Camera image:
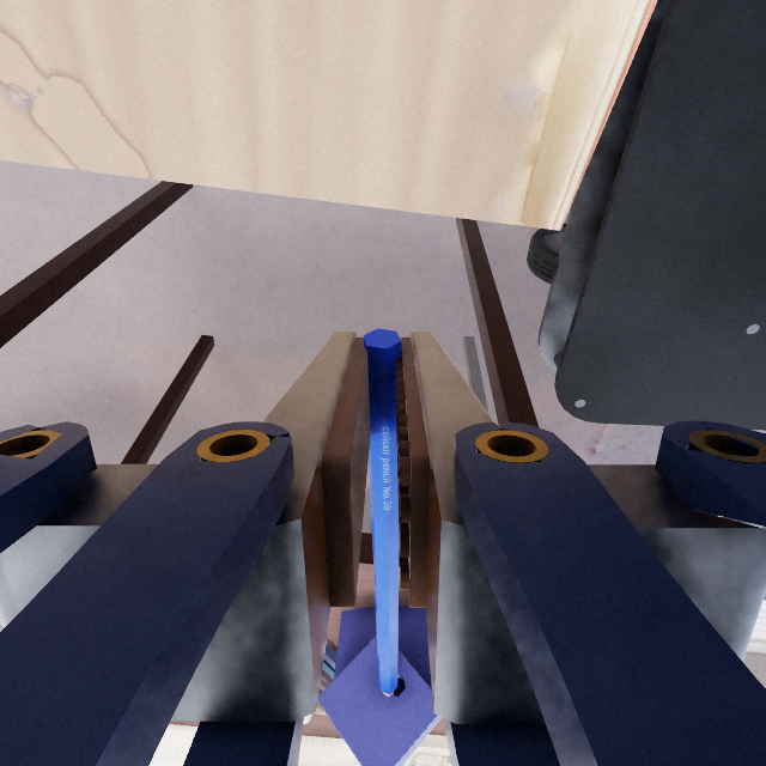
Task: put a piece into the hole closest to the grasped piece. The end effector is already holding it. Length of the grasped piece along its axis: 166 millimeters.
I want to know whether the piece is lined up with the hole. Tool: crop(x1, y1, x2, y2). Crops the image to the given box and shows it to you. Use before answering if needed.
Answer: crop(310, 630, 430, 750)
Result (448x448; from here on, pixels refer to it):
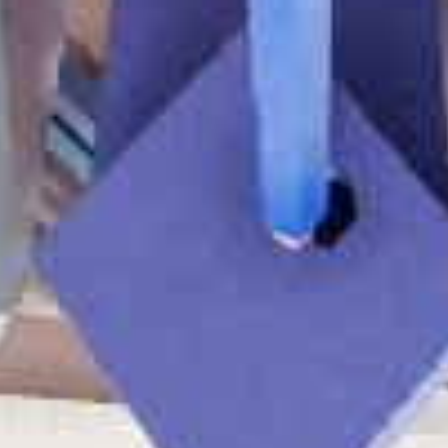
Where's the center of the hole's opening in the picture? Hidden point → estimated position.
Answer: (319, 202)
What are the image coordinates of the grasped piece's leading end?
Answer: (293, 247)
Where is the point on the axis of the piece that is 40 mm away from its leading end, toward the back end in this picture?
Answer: (290, 74)
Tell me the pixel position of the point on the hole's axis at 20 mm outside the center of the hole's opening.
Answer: (293, 180)
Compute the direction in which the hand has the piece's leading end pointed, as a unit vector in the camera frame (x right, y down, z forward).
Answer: [0.01, 0.80, 0.60]
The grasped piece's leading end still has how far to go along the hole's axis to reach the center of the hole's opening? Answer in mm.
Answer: Unclear from nearly end-on: roughly 0 to 12 mm. A look from the side would help.
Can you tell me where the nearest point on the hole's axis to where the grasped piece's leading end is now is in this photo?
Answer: (318, 201)
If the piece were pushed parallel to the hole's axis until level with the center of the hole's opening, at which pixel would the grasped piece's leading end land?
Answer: (294, 248)
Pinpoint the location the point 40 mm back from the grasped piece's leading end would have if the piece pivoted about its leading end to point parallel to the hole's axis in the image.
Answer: (229, 206)
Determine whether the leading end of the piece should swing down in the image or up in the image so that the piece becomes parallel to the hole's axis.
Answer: Up
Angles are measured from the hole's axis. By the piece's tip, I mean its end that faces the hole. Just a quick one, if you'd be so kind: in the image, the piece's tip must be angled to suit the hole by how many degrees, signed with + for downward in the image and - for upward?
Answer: -15.3°
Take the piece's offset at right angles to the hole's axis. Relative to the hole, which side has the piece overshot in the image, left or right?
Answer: Left
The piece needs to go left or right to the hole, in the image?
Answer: Right
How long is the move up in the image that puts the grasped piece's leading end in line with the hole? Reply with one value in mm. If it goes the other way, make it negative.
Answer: +4.2
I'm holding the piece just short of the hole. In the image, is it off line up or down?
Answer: down
